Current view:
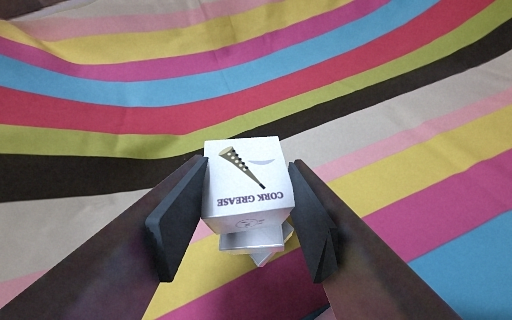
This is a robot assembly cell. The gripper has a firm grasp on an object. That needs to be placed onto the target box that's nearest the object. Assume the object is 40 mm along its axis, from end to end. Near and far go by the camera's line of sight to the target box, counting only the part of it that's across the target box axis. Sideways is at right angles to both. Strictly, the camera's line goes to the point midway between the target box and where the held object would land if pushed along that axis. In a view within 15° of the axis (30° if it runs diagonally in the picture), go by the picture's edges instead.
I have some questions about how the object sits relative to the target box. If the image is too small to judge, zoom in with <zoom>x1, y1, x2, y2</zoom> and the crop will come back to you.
<zoom>180, 130, 320, 270</zoom>
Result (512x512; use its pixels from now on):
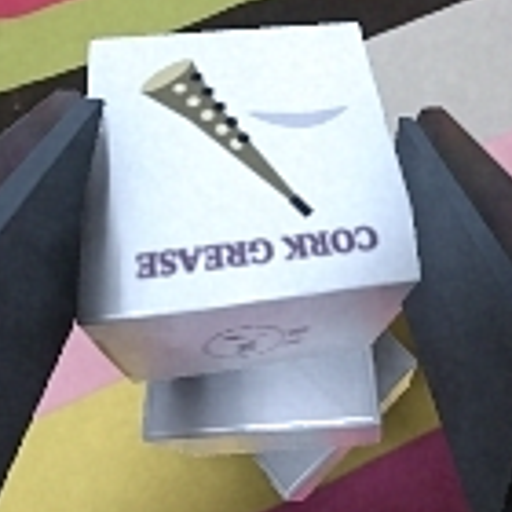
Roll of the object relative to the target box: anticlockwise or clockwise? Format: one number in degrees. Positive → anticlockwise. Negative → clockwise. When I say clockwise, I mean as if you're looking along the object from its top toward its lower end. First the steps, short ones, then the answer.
Across its lower end, its midline runs from x=131, y=266 to x=343, y=241
Matched to the target box, that would run from x=131, y=256 to x=344, y=251
So it's rolled about 6° anticlockwise
Answer: 6
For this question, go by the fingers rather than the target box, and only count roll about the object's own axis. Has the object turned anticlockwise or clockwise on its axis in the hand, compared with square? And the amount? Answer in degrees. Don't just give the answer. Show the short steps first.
Across its lower end, its midline runs from x=131, y=266 to x=343, y=241
Square in the fingers, that would run from x=132, y=250 to x=345, y=257
So it's rolled about 9° anticlockwise
Answer: 9 degrees anticlockwise
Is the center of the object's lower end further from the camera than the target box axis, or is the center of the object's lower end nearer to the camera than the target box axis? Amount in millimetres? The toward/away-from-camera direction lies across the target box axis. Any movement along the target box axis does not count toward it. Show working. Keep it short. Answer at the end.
Lower end at x=239, y=253, target box at x=255, y=294
Gap along the axis ≈ 4.3 mm
Pushed straight on, it lands at x=244, y=262
Its miss has a component of 34.0 px further from the camera
Scale that way ≈ 5.11 px/mm
Offset = 34.0 / 5.11 = 6.7 mm
Answer: 6.7 mm further
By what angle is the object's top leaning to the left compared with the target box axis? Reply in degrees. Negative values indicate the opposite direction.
-10
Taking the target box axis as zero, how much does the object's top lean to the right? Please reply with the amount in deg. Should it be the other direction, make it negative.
10
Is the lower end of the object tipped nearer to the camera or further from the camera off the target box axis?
Further
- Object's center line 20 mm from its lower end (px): x=240, y=207
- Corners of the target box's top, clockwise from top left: x=159, y=195, x=350, y=175, x=384, y=426, x=138, y=443
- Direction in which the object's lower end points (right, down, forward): [-0.06, 0.57, 0.82]
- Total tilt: 11 degrees
